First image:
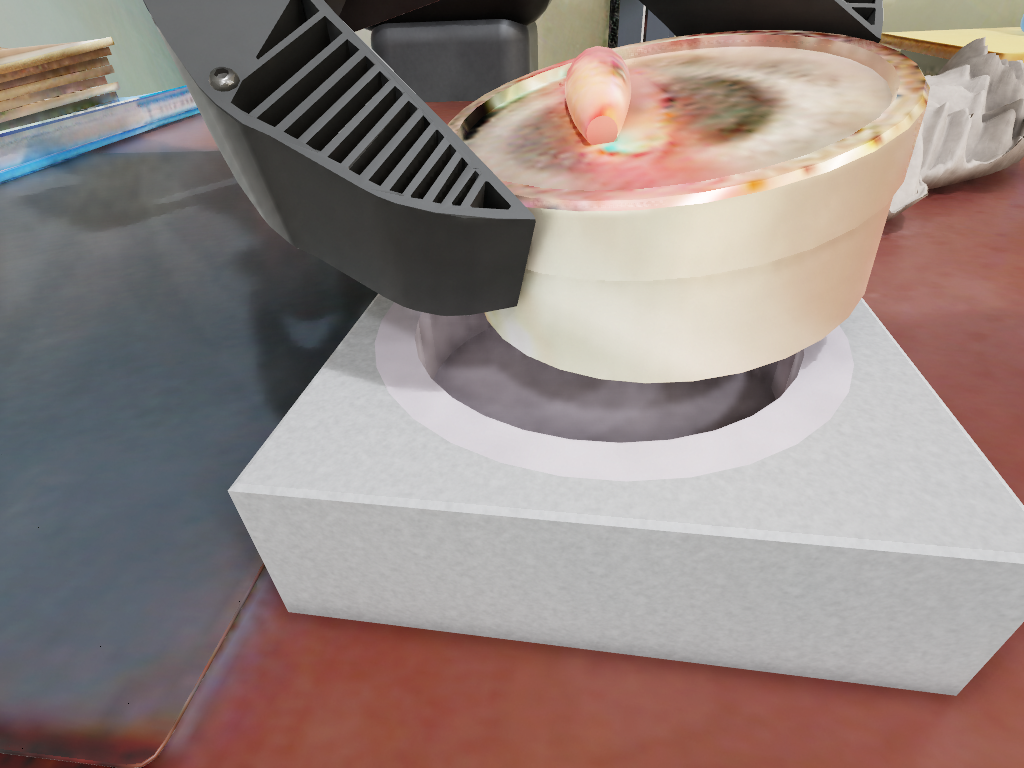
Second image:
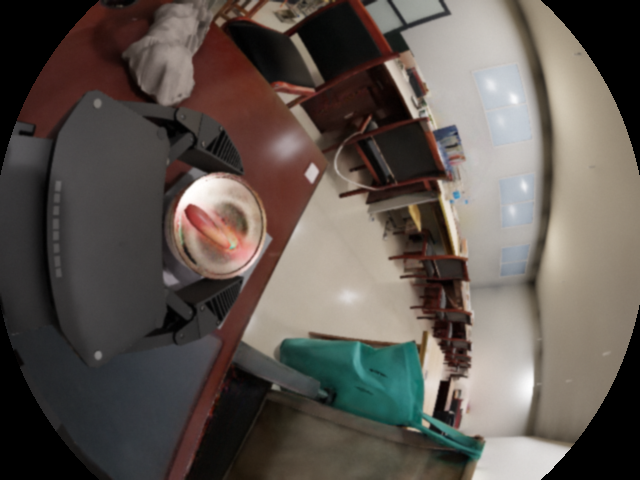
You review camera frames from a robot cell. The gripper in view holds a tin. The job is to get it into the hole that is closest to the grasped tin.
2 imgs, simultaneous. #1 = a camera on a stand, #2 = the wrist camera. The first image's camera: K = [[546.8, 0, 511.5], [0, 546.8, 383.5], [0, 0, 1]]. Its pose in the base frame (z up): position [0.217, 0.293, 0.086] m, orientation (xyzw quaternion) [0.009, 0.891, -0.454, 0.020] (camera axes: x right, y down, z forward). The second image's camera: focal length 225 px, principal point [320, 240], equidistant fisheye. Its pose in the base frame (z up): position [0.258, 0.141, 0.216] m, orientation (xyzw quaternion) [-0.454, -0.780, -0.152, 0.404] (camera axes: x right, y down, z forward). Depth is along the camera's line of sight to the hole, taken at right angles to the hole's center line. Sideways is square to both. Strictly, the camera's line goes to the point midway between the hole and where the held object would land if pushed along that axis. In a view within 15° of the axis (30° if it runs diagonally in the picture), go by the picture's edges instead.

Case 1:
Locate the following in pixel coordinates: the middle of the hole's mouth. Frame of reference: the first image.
[600, 317]
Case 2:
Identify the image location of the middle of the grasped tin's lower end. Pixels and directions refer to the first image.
[656, 261]
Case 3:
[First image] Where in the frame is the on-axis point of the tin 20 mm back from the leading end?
[655, 168]
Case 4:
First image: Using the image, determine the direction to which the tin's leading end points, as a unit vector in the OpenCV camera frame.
[0.19, 0.72, 0.67]
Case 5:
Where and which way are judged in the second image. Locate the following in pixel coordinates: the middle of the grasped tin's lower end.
[207, 225]
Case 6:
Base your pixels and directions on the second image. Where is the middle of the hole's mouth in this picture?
[204, 244]
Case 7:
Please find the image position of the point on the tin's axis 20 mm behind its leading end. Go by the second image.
[217, 225]
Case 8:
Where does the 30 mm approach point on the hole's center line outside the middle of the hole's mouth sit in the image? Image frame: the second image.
[218, 239]
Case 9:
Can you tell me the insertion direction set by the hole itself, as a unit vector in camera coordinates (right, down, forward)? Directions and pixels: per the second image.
[-0.77, 0.13, 0.63]
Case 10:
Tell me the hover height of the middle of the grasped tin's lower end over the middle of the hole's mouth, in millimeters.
8.9
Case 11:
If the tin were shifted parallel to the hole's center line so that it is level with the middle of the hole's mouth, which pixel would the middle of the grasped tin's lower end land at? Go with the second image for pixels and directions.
[203, 227]
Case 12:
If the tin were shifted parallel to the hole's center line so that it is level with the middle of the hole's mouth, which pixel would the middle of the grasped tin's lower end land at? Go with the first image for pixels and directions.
[652, 298]
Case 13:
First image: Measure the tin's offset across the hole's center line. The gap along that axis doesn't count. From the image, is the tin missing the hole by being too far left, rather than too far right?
No
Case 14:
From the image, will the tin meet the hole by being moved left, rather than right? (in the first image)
Yes
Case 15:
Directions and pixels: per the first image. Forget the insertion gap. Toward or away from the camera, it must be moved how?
Toward the camera
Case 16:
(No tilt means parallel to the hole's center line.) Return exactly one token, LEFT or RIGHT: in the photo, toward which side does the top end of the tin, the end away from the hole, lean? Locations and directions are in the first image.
LEFT
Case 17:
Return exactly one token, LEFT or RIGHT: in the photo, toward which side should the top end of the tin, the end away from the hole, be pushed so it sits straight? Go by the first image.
RIGHT
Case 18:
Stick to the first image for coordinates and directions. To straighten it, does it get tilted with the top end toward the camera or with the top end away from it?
Top away
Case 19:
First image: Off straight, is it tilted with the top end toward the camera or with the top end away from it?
Top toward
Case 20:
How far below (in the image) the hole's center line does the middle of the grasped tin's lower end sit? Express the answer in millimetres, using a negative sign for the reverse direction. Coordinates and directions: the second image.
-13.6
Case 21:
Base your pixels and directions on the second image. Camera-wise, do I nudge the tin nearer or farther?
nearer
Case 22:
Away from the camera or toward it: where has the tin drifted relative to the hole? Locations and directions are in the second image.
Away from it
